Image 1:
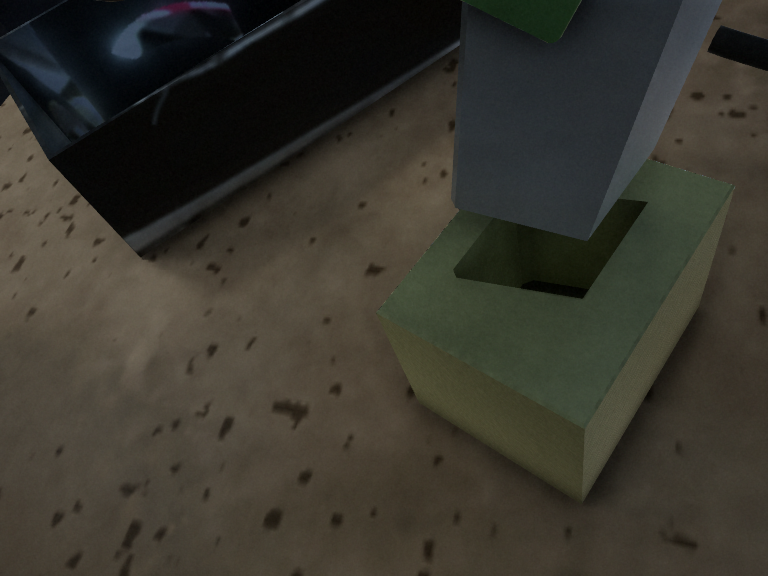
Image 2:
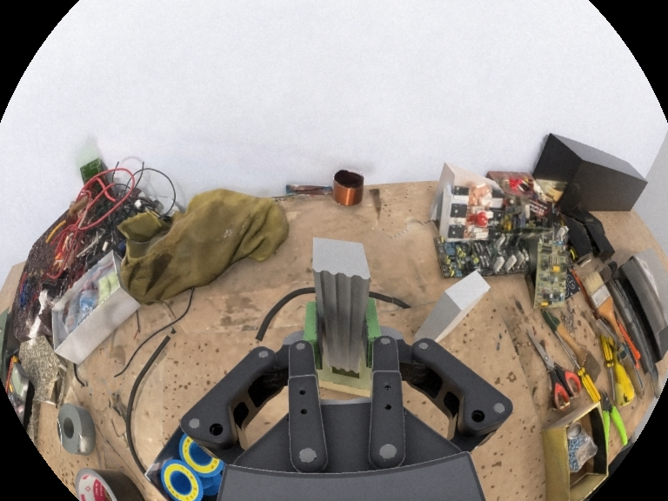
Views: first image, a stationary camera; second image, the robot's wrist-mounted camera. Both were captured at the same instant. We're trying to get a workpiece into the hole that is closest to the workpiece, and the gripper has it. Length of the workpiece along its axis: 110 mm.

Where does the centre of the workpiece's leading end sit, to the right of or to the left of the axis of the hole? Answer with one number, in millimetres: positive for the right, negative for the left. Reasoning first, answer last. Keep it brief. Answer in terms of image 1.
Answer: Leading end at (552, 175), hole at (548, 238)
Gap along the axis ≈ 16.6 mm
Pushed straight in, it lands at (554, 226)
Its miss has a component of 6.6 px to the right
Scale that way ≈ 4.57 px/mm
Offset = 6.6 / 4.57 = 1.4 mm
Answer: +1.4
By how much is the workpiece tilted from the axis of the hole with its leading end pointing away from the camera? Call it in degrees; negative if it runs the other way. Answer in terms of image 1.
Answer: +4
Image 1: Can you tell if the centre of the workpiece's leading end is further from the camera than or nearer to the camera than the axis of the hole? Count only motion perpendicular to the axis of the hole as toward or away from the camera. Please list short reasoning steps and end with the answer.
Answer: Image 1: leading end at (552, 175), hole at (548, 238)
Image 2: leading end at (341, 355), hole at (345, 360)
Let g be the gap along the axis, d the offset away from image 1's camera, and s the offset to the right in image 1
s ≈ 1.4 mm
In image 1 it looks 12.8 mm out along the axis: 0.61 g + 0.79 d - 0.01 s = 12.8
In image 2 it looks -3.7 mm across the axis (right is positive): -0.94 d - 0.35 s = -3.7
Solving: g = 16.6 mm, d = 3.4 mm
Answer: Further
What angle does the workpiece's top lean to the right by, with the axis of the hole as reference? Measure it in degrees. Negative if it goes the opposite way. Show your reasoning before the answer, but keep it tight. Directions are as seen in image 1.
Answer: Leading end at (552, 175)
30 mm back along its center line: (583, 57)
If it were straight, that would be at (547, 52)
The difference has a component of 36.0 px to the right
At about 6.29 px/mm, that's 36.0 / 6.29 = 5.7 mm
Its top leans asin(5.7 / 30) = 11° that way, so its leading end points to the left
Answer: +11
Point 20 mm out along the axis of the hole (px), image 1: (544, 176)
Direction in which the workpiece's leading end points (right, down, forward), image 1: [0.06, 0.50, 0.87]
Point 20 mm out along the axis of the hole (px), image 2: (345, 354)
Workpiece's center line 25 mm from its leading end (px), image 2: (340, 341)
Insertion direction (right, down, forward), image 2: [0.03, 0.64, 0.77]
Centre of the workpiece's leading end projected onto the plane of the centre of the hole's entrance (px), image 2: (341, 360)
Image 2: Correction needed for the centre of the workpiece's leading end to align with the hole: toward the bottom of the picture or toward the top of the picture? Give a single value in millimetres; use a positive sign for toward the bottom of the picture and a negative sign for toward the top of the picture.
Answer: +0.3
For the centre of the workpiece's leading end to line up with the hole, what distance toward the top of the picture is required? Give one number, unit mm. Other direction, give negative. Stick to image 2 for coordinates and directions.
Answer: -0.3
